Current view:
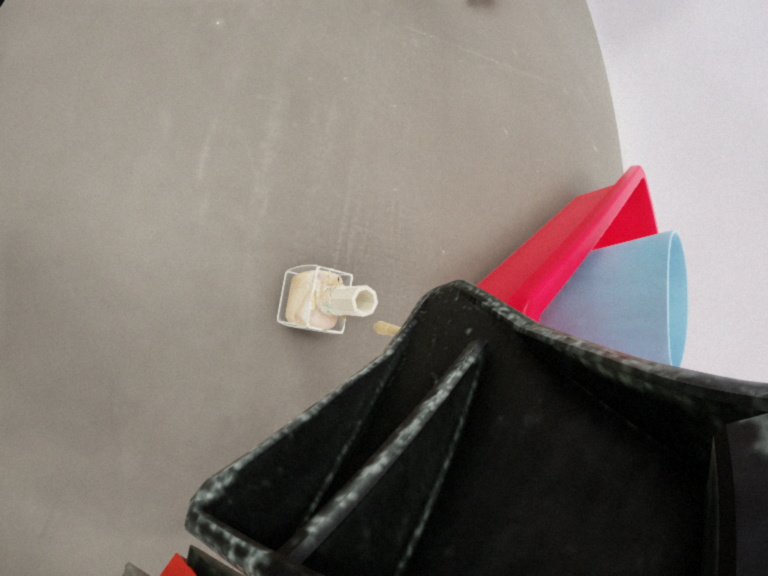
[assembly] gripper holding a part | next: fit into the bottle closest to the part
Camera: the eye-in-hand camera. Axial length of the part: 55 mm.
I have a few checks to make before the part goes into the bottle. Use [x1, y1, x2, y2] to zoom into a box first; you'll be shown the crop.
[310, 270, 420, 380]
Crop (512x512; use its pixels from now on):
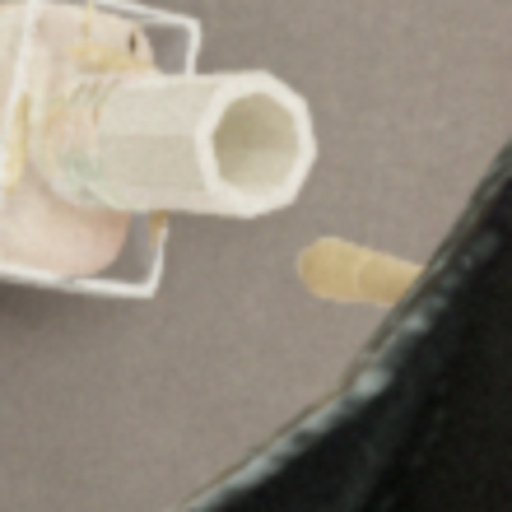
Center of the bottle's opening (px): (256,144)
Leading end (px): (307,263)
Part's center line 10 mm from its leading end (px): (376,278)
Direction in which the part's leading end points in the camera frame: [-0.51, -0.02, 0.86]
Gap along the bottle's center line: 0.35 cm
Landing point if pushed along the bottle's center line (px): (281,260)
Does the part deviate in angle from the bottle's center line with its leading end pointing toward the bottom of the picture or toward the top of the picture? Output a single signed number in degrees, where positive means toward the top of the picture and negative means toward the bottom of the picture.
+3
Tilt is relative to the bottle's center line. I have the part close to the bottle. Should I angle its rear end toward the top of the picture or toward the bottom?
Top
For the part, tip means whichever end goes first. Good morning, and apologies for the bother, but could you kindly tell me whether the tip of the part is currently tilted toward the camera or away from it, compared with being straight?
Away
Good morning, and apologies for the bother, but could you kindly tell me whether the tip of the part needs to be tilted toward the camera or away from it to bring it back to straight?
Toward
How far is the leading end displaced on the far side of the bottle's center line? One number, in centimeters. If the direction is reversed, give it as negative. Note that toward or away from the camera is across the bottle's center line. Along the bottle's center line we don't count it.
+0.31
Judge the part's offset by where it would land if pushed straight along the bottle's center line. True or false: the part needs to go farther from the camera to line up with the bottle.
False
